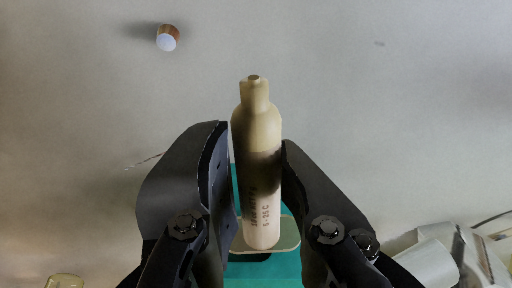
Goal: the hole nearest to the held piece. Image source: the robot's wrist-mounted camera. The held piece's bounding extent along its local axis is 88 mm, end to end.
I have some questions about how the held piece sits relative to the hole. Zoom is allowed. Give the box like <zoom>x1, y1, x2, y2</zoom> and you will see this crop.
<zoom>110, 8, 390, 288</zoom>
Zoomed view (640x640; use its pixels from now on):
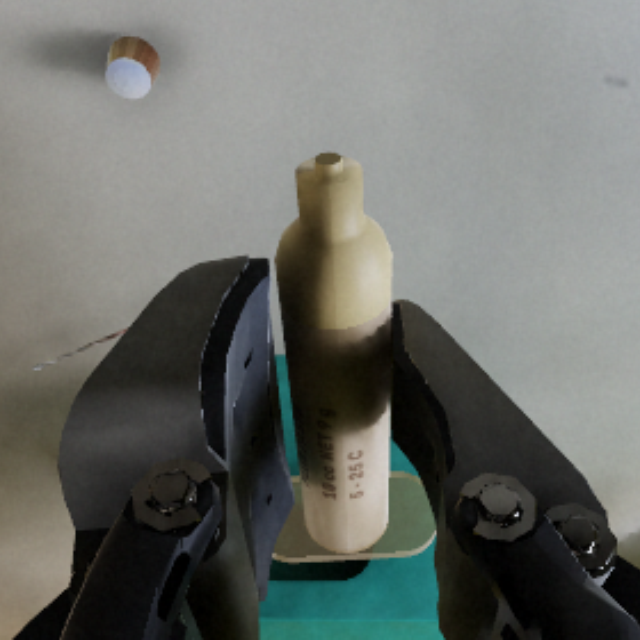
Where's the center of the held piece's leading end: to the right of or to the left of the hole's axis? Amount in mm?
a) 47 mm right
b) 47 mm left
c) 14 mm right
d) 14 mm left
c
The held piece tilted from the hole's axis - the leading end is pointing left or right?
Right
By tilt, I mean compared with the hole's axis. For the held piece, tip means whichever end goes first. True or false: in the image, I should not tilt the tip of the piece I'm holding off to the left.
False
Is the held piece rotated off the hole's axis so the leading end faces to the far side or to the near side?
Near side
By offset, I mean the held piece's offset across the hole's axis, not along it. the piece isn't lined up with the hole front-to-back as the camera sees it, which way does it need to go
forward, toward the camera
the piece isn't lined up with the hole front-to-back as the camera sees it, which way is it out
back, away from the camera
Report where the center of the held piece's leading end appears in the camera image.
(346, 517)
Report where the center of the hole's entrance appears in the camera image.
(279, 530)
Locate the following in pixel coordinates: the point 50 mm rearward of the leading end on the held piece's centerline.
(338, 353)
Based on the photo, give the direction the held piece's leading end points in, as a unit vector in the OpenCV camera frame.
[0.04, 0.76, 0.65]
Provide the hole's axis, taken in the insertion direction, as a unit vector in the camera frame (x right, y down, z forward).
[-0.08, 0.73, 0.68]
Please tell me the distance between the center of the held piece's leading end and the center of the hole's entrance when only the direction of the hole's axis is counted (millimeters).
6 mm
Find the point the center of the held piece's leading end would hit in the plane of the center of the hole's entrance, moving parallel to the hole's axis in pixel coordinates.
(344, 530)
